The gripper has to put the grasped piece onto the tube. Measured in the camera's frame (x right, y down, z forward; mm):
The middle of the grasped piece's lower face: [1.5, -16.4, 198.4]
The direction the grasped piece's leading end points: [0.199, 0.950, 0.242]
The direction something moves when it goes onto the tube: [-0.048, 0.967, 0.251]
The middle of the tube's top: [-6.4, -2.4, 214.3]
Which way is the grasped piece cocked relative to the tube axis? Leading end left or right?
right
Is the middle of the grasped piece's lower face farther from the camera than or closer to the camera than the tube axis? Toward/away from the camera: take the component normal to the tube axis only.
closer
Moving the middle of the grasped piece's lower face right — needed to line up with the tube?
no
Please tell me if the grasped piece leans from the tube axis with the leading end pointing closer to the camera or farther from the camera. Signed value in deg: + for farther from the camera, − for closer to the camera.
0
